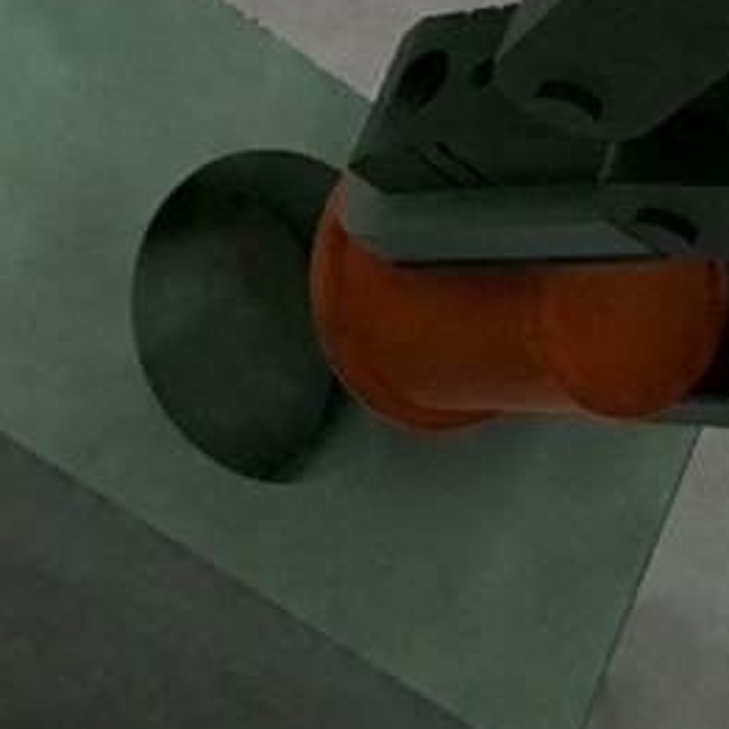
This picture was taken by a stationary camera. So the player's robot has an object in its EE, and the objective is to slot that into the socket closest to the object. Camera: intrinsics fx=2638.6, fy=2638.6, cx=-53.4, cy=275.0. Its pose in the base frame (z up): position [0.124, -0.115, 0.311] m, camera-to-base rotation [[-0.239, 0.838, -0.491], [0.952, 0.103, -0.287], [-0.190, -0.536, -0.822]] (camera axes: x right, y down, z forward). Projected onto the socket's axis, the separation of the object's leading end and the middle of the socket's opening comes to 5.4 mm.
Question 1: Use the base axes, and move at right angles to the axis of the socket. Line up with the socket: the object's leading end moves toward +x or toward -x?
+x
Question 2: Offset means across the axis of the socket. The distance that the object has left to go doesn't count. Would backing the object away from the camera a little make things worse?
Yes
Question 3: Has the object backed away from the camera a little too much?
Yes
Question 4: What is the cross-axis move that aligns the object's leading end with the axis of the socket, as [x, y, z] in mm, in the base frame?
[9.2, -10.6, 6.0]
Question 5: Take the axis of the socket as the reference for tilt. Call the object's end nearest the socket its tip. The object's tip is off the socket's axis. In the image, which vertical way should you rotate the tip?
Down
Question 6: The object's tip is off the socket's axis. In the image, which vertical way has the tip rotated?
Up
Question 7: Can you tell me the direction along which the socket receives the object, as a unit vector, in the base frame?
[-0.23, -0.62, -0.75]
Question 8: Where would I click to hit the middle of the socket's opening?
x=282, y=315
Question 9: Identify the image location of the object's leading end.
x=439, y=272
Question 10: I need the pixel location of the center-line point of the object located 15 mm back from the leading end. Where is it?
x=537, y=286
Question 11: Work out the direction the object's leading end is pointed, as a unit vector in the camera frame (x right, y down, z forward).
[-0.44, -0.08, 0.89]
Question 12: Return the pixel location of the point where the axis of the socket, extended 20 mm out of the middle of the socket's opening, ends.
x=395, y=285
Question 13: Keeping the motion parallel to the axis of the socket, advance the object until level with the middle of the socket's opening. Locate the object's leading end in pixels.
x=408, y=280
